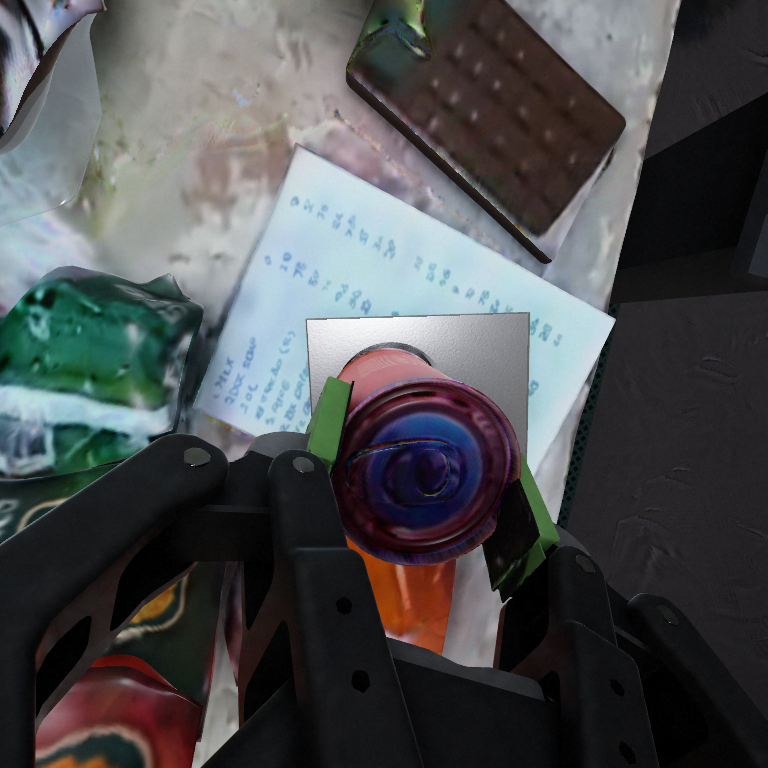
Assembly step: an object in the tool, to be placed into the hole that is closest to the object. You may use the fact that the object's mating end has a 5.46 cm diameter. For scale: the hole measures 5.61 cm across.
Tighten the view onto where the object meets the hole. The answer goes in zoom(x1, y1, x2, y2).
zoom(230, 290, 490, 550)
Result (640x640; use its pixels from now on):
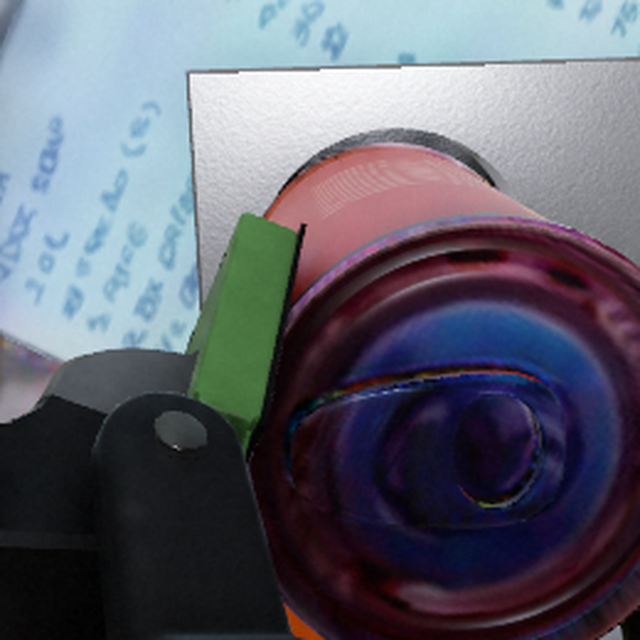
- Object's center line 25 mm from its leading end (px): (405, 314)
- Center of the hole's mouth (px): (396, 268)
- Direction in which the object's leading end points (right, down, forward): [-0.12, -0.17, 0.98]
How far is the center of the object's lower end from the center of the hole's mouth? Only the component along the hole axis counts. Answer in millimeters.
Can't tell exactly when looking along the axis: probably 0 to 10 mm. A side view would settle it.
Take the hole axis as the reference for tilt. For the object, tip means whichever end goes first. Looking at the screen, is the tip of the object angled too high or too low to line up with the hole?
Too high
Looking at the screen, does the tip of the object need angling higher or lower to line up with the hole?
Lower
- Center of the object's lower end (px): (386, 281)
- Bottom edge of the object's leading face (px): (386, 415)
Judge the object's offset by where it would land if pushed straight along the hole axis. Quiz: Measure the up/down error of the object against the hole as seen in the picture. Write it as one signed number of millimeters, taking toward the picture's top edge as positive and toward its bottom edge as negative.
-1.7 mm
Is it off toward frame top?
No
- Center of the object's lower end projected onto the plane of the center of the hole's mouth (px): (383, 276)
